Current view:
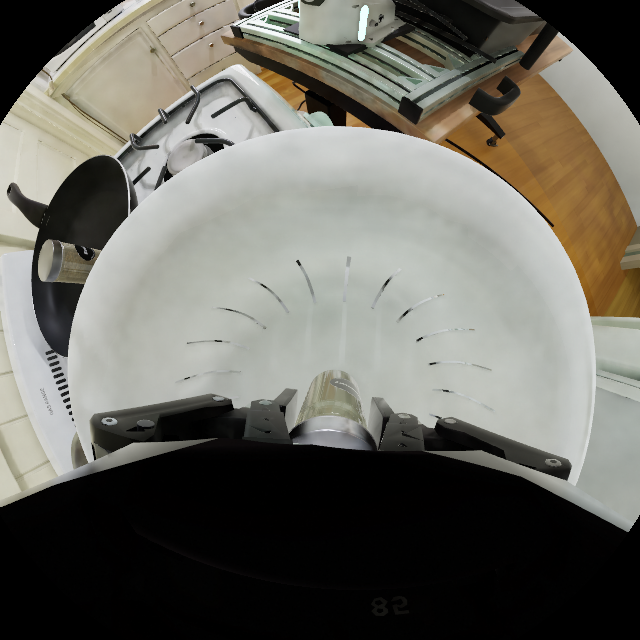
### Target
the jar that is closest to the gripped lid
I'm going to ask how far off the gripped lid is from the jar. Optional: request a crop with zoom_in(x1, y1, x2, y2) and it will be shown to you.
zoom_in(210, 380, 370, 540)
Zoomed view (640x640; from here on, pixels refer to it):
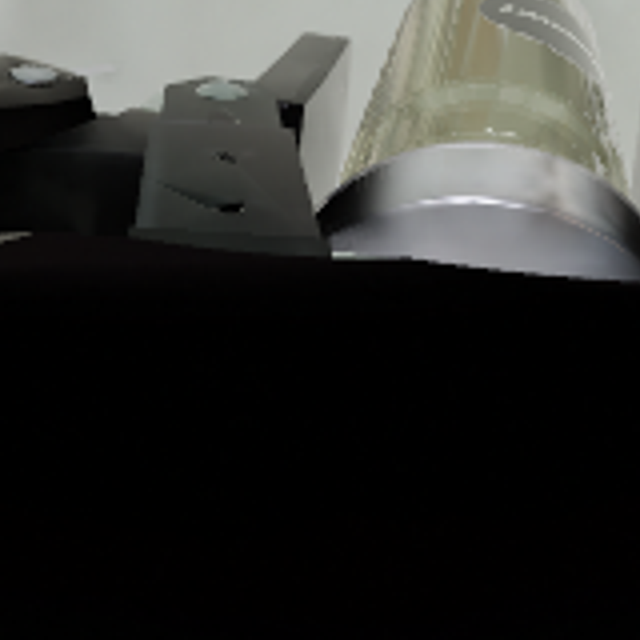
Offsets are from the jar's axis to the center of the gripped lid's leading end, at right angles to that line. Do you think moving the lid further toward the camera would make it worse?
Yes
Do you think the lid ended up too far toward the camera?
Yes
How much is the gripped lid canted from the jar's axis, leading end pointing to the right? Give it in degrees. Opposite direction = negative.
-1
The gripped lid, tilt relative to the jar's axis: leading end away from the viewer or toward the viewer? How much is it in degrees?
1 deg toward
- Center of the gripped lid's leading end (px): (477, 308)
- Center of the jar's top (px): (479, 259)
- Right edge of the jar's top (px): (624, 267)
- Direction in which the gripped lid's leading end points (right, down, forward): [0.06, -0.06, 1.00]
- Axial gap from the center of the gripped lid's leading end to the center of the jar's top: 19.1 mm
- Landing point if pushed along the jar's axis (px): (483, 232)
